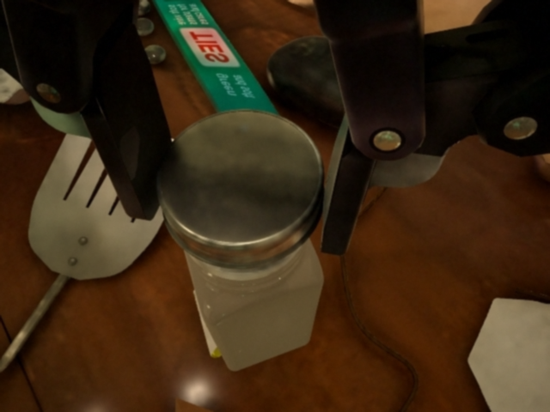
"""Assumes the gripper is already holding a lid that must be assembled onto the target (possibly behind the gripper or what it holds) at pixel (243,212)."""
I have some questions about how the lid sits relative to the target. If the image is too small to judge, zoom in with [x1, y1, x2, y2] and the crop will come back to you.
[80, 70, 360, 350]
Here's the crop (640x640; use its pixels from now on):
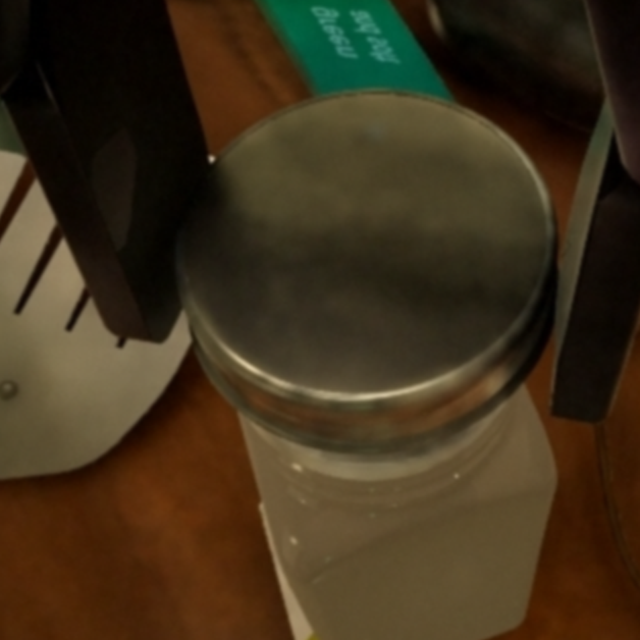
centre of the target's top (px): (374, 324)
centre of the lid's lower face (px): (373, 283)
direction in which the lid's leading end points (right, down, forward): [0.02, 0.50, 0.86]
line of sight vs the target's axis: 32°
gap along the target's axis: 10.3 mm
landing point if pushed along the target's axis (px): (378, 327)
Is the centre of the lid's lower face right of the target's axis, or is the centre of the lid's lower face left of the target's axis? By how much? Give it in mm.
right, 0.5 mm
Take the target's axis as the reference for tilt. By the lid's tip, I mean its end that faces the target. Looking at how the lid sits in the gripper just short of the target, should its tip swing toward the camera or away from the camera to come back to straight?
Its tip should swing 2° toward the camera.
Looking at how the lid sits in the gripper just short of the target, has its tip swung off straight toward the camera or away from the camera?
Its tip has swung 2° away from the camera.
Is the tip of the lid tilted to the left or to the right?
The tip is tilted to the right.
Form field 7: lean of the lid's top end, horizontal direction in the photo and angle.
Left, 2°
